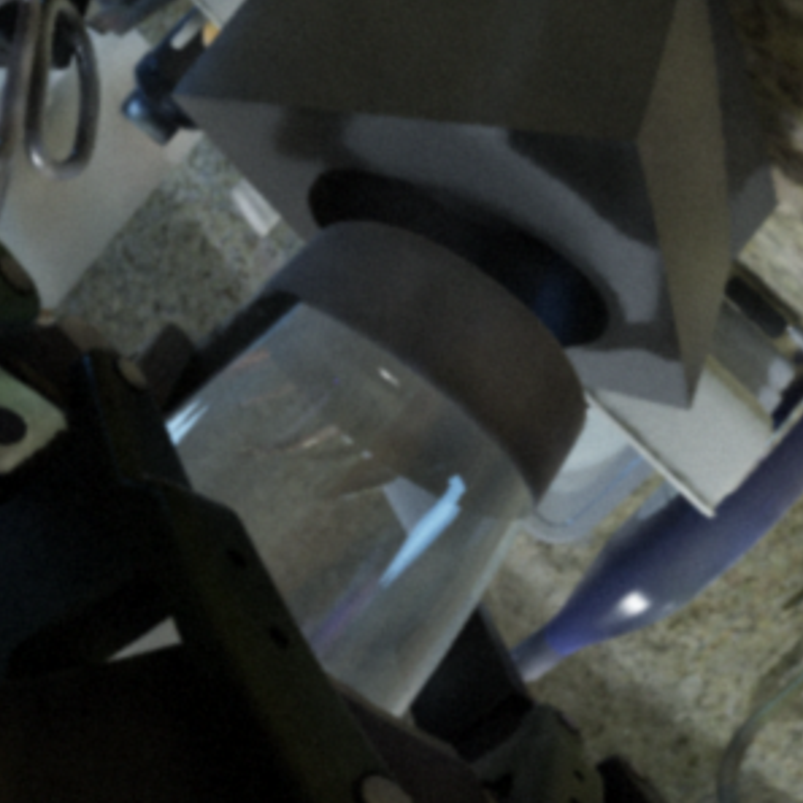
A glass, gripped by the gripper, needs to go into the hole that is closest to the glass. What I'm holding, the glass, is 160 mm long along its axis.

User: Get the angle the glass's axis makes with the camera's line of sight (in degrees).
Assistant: 67
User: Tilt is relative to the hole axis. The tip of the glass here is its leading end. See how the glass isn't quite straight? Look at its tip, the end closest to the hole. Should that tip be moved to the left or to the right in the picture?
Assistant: Left
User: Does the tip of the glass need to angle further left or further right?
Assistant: Further left
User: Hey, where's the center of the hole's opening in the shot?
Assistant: (452, 272)
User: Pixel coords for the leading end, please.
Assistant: (447, 336)
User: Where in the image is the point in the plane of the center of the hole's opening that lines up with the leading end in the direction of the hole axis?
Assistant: (476, 274)
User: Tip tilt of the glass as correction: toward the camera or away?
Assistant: As correction, the tip should be tilted 9° toward the camera.
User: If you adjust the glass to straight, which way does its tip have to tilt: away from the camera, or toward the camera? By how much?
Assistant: Toward the camera, 9 degrees
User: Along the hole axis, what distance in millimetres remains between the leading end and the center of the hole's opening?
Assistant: 17 mm
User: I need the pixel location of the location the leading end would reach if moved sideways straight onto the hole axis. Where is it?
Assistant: (423, 331)
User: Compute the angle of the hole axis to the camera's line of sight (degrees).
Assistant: 70
